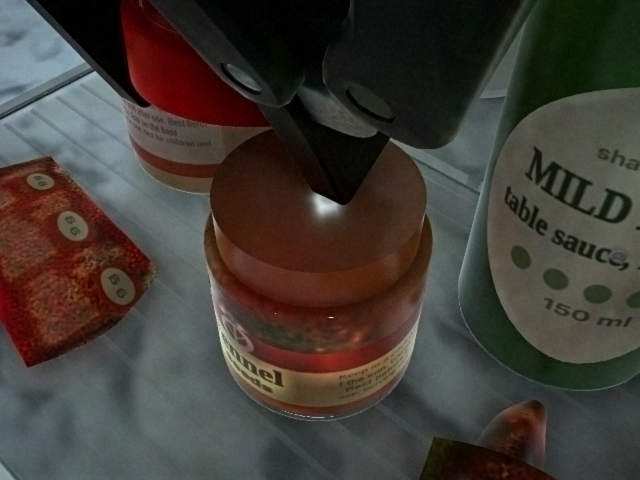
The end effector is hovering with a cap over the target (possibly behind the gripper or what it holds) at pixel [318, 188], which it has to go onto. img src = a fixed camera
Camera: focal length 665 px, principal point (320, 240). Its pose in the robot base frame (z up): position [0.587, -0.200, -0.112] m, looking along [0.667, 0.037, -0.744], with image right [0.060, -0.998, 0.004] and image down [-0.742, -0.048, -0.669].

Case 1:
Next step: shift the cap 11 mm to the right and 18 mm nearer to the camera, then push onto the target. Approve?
No. Tilt the cap's top 8° nearer to the camera, pivoting on its bottom. Then make that move, and push it straight on.
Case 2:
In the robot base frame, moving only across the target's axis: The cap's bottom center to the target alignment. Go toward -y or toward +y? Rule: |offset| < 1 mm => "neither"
-y
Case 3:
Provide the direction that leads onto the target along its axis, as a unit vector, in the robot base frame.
[0.00, 0.00, -1.00]
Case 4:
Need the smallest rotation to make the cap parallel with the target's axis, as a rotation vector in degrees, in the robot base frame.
[-1, -8, 0]
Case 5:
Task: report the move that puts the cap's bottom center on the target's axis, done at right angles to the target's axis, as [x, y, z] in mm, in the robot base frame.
[-16.1, -12.7, 0.0]
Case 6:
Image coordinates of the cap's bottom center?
(254, 65)
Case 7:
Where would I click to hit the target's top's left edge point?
(208, 193)
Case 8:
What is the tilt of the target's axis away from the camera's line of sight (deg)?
46
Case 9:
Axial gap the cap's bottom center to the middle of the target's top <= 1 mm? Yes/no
no
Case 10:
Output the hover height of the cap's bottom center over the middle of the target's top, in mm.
15
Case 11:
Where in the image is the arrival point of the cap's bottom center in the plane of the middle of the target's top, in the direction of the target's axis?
(259, 130)
